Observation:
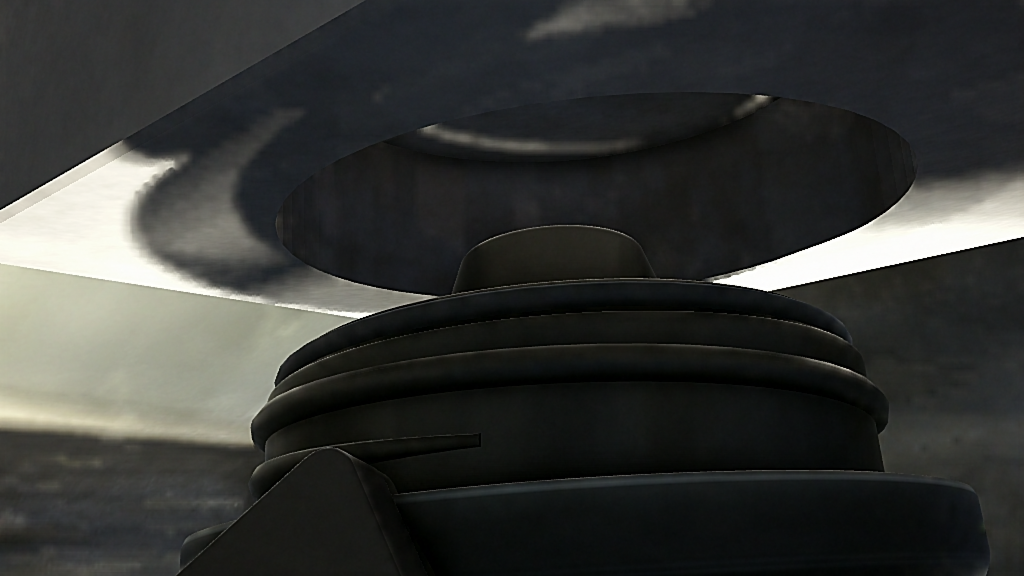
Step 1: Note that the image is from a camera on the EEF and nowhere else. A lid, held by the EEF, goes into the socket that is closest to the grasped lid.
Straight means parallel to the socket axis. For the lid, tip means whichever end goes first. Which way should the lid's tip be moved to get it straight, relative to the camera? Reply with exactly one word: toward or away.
toward
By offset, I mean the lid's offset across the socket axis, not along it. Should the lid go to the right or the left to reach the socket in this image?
The right
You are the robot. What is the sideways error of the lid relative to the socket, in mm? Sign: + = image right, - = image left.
-5.5 mm
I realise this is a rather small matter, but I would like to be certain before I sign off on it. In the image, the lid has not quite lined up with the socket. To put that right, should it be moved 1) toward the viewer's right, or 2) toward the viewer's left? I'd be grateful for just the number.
1
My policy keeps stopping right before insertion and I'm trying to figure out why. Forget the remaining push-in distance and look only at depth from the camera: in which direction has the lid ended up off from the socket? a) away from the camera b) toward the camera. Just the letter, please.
a
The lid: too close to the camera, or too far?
Too far
